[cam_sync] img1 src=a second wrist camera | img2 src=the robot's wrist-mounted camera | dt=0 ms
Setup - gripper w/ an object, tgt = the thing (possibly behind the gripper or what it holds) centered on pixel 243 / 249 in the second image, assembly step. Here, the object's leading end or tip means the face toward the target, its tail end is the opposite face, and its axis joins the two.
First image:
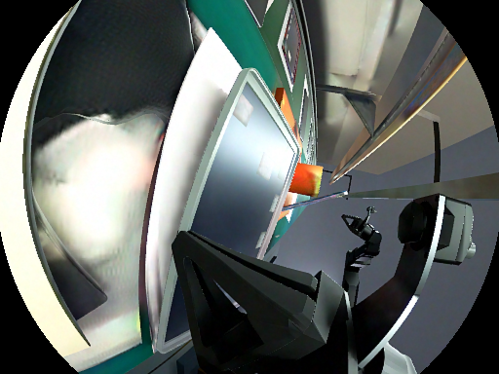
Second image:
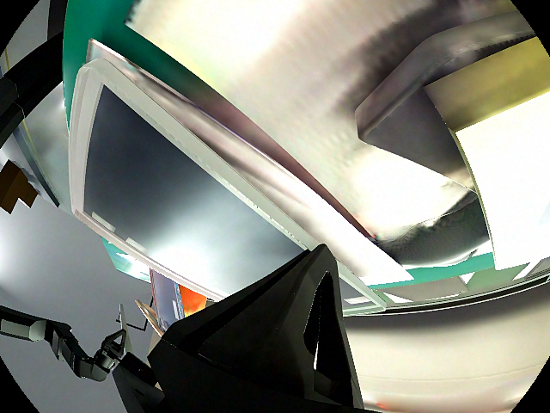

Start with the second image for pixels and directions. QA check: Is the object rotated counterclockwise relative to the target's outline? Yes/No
No
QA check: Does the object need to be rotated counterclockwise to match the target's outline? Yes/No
Yes
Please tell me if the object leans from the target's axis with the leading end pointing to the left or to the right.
Right
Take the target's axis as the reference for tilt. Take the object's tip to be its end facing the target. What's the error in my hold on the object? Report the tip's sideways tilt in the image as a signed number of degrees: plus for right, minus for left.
1.8°
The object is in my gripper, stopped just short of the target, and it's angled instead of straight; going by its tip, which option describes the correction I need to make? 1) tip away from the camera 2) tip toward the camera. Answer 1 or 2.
2
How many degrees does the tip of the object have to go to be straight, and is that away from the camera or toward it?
8.9°, toward the camera
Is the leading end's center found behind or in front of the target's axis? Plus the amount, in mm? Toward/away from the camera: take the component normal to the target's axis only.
In front, 17 mm
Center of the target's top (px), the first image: [227, 211]
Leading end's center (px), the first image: [238, 236]
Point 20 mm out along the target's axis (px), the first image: [244, 216]
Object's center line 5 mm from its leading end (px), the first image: [242, 238]
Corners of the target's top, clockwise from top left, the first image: [208, 24], [275, 122], [240, 282], [154, 355]
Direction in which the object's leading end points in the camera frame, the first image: [-0.83, -0.29, 0.47]
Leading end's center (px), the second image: [223, 266]
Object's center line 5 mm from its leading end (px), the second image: [221, 272]
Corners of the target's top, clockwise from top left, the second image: [84, 36], [416, 278], [282, 289], [93, 206]
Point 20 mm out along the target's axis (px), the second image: [238, 271]
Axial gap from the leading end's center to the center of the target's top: 22 mm
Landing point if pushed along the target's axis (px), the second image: [230, 239]
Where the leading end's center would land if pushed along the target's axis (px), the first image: [220, 229]
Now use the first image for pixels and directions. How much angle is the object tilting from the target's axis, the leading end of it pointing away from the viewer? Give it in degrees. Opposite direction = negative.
5.3
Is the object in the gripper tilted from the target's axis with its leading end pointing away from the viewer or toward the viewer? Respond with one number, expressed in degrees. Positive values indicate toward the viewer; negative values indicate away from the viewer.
-5.3
